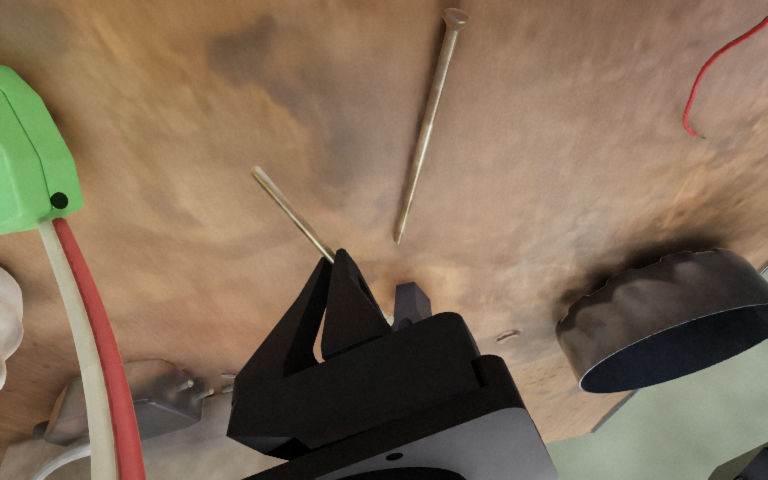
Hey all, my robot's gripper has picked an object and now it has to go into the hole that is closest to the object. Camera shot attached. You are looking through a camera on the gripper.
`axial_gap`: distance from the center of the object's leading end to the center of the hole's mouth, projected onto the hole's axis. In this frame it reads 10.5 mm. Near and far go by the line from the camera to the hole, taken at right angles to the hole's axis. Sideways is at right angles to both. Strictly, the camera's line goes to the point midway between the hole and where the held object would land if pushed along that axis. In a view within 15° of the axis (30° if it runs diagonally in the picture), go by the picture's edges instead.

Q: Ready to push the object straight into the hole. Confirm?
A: Not yet. Tilt the object's rear end 5° down in the image, pivoting on its leading end. Shift the object 4 mm up in the image and 4 mm towards the camera. Then slide it straight in.
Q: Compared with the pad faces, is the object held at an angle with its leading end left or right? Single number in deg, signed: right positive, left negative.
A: -1
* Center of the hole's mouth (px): (405, 325)
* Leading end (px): (387, 321)
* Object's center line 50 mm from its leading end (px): (348, 277)
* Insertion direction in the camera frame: [0.44, 0.51, 0.74]
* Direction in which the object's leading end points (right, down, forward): [0.38, 0.57, 0.73]
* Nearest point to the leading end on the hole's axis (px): (397, 319)
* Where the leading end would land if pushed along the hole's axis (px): (395, 327)
